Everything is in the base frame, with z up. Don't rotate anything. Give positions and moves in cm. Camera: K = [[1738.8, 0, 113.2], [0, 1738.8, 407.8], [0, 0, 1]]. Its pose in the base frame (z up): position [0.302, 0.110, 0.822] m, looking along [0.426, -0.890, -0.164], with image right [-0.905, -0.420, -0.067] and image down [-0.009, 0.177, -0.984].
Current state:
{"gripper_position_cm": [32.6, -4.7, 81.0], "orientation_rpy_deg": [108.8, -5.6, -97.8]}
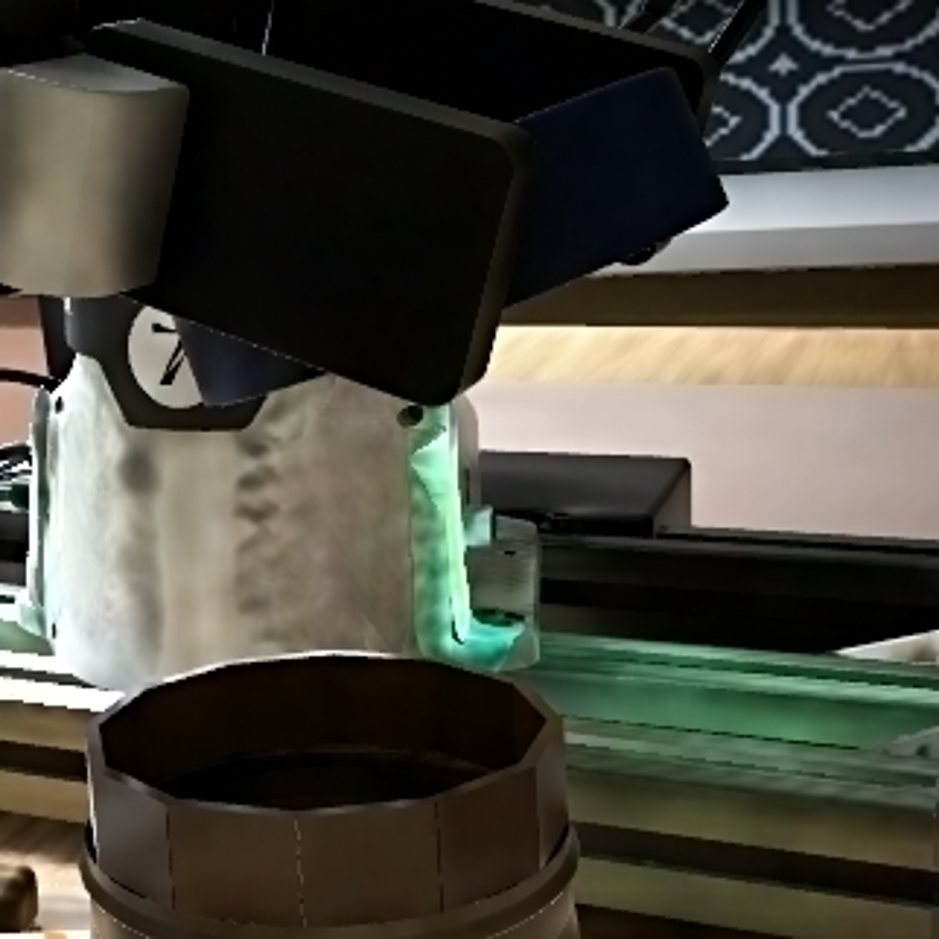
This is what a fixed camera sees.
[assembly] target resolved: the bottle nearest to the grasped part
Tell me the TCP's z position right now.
81.0 cm

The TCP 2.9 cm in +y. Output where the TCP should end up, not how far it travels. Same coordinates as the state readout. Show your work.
Now at [32.6, -4.7, 81.0]
Move by [0.0, 2.9, 0.0]
x: 32.6 + 0.0 = 32.6
y: -4.7 + 2.9 = -1.8
z: 81.0 + 0.0 = 81.0
Final answer: [32.6, -1.8, 81.0]
